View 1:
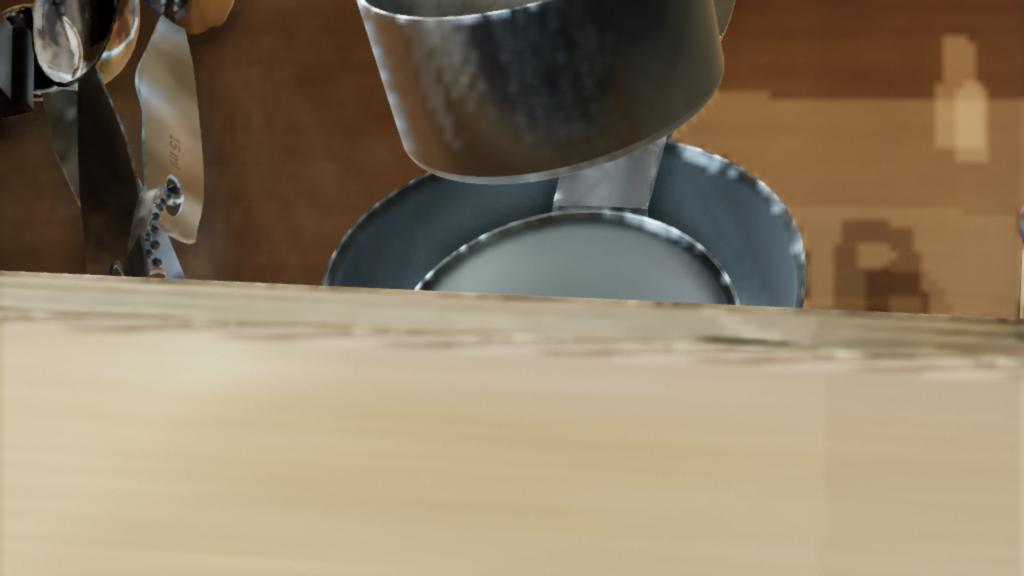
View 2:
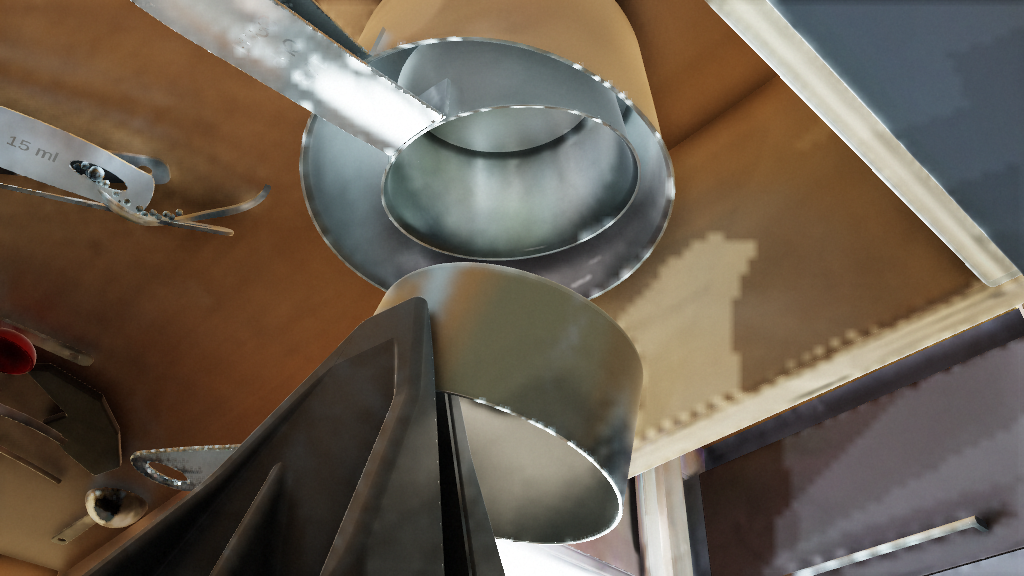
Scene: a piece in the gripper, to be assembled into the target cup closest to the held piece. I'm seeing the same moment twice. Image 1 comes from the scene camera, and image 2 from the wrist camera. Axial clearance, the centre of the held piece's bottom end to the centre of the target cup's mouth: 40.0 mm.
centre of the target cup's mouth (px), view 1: (569, 282)
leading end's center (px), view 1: (562, 110)
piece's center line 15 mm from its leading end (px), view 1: (541, 26)
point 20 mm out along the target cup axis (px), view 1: (561, 189)
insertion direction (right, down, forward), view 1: [0.08, 0.78, 0.62]
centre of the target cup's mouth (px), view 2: (488, 196)
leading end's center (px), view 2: (510, 344)
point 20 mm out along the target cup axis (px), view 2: (484, 262)
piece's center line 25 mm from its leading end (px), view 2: (475, 453)
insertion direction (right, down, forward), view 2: [0.02, -0.77, 0.64]
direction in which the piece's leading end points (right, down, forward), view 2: [0.25, -0.76, 0.60]
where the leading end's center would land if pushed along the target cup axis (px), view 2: (514, 203)
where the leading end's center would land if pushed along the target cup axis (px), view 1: (579, 304)
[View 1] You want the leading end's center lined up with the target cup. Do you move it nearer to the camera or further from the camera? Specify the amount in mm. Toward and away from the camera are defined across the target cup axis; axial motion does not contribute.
further, 6 mm
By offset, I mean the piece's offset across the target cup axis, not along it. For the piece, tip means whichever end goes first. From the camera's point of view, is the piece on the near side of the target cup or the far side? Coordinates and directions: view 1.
The near side.
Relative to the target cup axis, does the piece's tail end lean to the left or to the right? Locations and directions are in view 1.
left
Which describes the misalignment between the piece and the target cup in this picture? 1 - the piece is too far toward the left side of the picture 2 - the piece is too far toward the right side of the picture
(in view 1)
2
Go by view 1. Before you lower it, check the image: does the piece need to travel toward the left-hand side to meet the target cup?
Yes
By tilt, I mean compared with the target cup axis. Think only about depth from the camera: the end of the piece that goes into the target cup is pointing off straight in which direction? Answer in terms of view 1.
Toward the camera
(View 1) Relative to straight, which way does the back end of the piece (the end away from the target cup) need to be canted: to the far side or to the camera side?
Camera side
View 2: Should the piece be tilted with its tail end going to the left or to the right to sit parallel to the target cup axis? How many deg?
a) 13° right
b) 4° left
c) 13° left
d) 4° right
a
